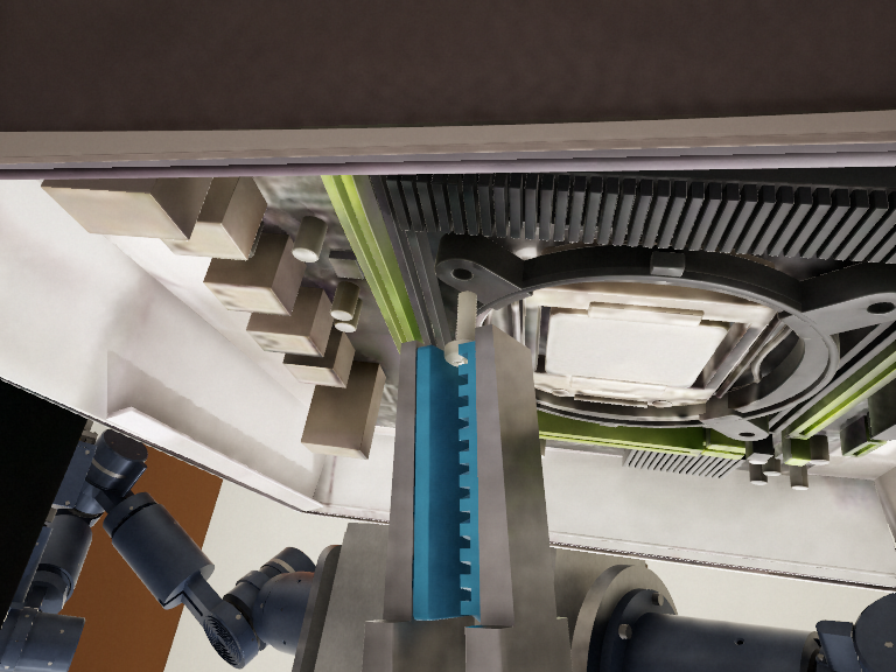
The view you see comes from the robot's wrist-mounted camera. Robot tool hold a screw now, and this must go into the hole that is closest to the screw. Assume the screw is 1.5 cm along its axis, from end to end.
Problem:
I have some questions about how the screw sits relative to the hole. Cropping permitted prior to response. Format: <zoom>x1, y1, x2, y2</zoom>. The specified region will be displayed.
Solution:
<zoom>410, 210, 570, 370</zoom>
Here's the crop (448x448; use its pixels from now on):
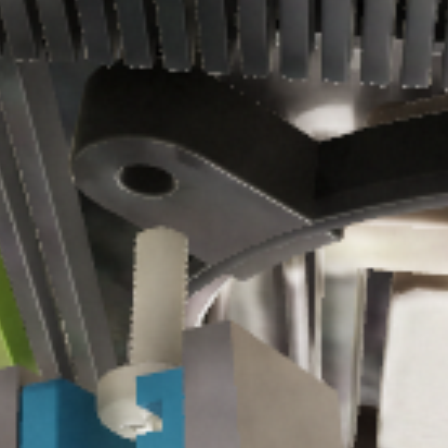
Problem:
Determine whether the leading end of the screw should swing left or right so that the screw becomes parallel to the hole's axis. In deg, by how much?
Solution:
6.3° right
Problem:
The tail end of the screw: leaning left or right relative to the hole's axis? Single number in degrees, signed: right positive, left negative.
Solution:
+6.3
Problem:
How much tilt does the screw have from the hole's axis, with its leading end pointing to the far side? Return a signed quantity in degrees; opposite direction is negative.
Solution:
-0.1
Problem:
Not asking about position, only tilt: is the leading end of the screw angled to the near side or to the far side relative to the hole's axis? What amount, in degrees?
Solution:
0.1° to the near side
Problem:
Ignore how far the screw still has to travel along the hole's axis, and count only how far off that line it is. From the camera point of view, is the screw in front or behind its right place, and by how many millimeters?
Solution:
Behind, 1.7 mm
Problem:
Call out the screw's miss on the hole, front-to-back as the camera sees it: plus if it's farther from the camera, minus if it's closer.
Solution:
+1.7 mm
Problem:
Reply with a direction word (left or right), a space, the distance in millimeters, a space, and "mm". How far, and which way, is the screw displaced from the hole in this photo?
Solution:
right 1.8 mm
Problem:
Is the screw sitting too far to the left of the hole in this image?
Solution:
No
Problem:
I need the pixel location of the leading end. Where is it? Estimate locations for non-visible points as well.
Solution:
(162, 236)
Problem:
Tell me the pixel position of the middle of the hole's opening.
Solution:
(146, 181)
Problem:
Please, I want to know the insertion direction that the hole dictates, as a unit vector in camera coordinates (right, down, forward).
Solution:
[0.16, -0.89, 0.42]
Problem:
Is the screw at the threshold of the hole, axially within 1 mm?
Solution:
no
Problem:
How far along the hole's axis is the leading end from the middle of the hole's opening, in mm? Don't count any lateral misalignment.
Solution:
3.3 mm
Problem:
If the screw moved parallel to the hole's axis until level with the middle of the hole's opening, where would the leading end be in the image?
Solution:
(168, 197)
